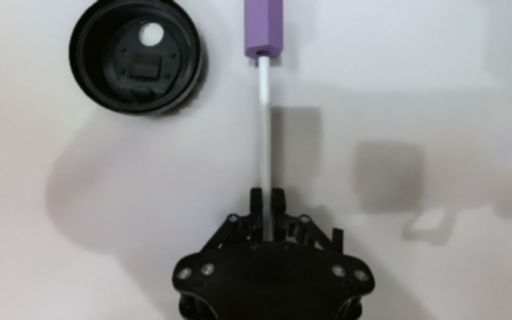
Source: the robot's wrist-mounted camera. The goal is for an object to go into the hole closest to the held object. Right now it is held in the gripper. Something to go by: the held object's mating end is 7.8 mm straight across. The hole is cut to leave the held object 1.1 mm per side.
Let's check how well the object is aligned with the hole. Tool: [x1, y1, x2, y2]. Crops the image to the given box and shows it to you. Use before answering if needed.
[220, 10, 320, 110]
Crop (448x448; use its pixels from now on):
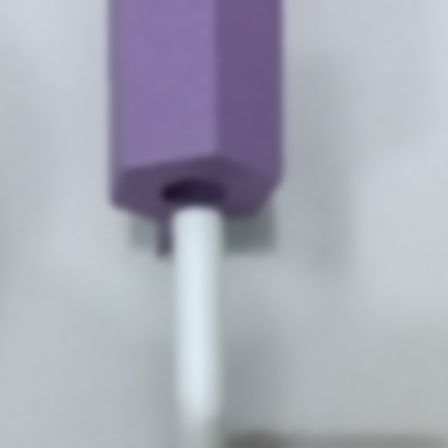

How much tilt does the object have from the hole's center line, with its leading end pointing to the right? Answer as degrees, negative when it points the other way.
0

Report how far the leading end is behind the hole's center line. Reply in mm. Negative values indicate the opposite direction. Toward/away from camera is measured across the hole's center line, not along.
+1.6

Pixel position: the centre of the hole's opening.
[194, 193]

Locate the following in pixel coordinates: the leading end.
[197, 217]

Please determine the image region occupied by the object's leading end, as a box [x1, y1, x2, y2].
[172, 207, 221, 226]

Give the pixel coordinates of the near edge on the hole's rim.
[194, 179]

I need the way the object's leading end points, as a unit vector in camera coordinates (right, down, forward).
[-0.01, -1.00, -0.04]

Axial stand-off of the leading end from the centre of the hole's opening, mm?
3.0 mm

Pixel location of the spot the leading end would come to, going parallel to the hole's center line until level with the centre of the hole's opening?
[197, 197]

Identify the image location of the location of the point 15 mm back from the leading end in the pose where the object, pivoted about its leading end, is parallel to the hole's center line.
[198, 315]

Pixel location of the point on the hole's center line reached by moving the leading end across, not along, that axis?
[194, 213]
